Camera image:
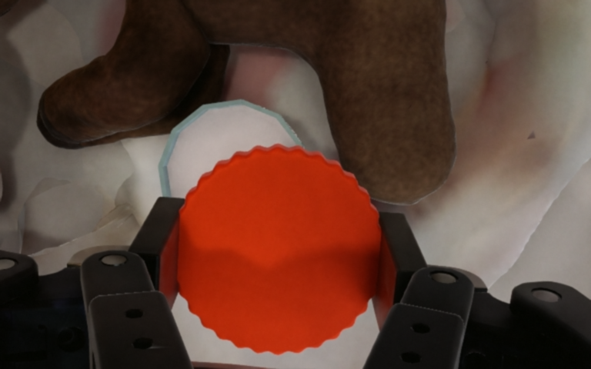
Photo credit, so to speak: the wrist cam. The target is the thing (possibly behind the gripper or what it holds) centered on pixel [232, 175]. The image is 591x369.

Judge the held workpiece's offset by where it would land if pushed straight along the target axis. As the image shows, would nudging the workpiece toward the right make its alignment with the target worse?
Yes
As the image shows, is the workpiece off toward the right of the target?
Yes
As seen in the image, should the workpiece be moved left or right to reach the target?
Left
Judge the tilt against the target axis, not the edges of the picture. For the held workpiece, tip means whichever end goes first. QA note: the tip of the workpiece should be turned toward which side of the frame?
Right
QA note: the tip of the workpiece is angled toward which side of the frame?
Left
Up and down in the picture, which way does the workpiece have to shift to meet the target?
Up
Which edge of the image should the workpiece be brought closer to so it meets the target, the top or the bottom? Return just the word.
top
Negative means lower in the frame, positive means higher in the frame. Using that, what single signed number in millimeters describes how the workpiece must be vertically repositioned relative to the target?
+16.0 mm
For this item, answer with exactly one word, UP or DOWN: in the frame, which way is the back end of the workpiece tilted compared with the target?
DOWN
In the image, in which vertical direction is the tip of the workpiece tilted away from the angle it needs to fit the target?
Up
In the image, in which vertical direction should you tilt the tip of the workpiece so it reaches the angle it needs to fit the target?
Down
